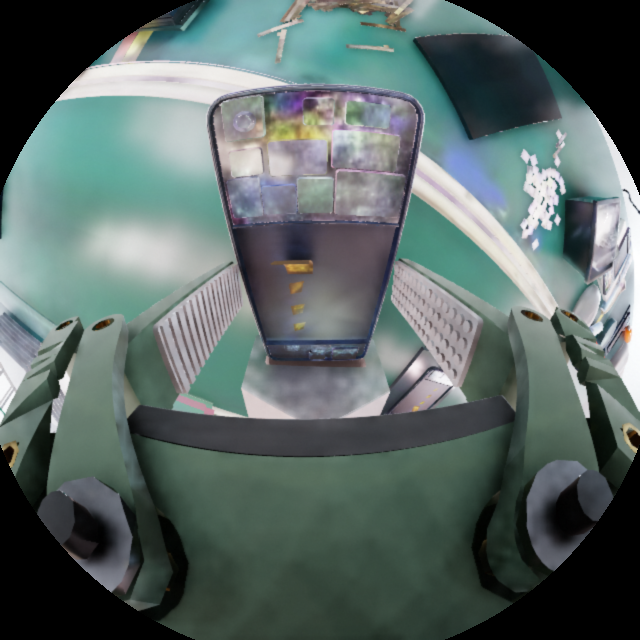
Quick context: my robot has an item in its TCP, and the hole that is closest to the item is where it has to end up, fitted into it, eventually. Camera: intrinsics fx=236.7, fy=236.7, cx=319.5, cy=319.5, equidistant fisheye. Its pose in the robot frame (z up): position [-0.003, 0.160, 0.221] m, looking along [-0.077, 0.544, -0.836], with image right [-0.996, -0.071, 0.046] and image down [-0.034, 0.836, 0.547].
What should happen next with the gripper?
Swing the item's tail end 2.7° right and 19.0° away from the camera, pivoting on its leading end. Then push it straight in.

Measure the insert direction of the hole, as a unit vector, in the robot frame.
[0.00, 1.00, 0.00]

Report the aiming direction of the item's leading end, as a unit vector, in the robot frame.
[-0.08, 0.94, -0.32]

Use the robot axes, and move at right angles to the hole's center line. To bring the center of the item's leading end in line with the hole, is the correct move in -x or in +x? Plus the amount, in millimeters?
0.3 mm +x

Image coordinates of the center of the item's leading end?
(316, 357)

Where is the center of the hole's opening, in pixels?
(316, 361)

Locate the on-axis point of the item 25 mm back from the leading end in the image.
(316, 340)

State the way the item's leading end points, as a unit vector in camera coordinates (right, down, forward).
[-0.01, 0.62, 0.79]

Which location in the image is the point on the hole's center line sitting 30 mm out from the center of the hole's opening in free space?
(318, 330)

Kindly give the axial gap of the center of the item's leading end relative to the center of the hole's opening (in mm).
3.7

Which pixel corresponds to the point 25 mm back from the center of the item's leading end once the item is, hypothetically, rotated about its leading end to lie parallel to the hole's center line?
(319, 331)

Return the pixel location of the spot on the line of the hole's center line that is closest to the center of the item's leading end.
(316, 357)

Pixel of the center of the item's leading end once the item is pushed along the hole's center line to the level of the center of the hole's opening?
(316, 361)
